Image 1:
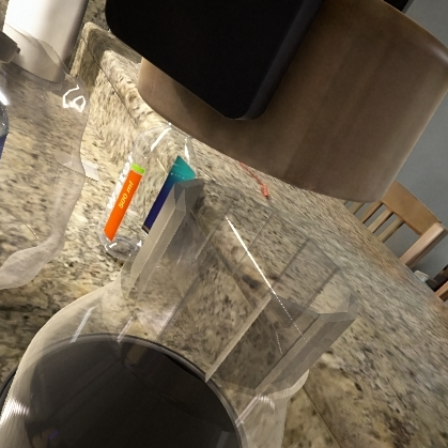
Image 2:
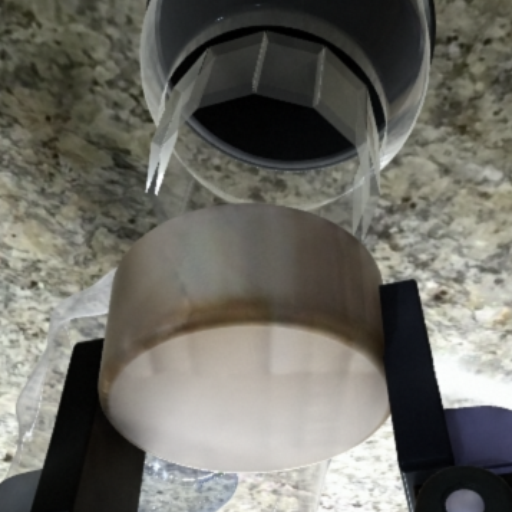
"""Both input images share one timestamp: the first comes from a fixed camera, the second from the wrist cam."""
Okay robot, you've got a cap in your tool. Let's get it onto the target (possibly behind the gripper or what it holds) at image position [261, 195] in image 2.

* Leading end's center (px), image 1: (266, 140)
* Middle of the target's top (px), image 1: (272, 243)
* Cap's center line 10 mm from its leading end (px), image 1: (288, 85)
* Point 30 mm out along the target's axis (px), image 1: (376, 99)
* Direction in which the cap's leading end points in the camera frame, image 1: [-0.37, 0.76, 0.53]
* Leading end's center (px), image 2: (248, 301)
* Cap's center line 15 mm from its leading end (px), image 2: (249, 369)
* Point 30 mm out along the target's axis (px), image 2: (240, 306)
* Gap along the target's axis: 14.0 mm
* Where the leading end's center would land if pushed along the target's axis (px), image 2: (256, 254)
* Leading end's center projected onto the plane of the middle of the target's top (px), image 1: (229, 201)
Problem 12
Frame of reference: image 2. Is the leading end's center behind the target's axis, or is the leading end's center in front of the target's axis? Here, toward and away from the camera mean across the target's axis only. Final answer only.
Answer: Behind
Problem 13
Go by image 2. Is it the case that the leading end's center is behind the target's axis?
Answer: Yes
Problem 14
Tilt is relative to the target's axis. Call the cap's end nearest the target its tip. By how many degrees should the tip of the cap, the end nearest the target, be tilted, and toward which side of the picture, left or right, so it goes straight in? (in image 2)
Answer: 8° to the right
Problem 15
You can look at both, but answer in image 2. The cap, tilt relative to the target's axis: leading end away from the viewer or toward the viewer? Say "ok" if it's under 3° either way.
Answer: Toward
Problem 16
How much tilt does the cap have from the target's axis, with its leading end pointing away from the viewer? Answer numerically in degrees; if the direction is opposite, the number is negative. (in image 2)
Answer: -7
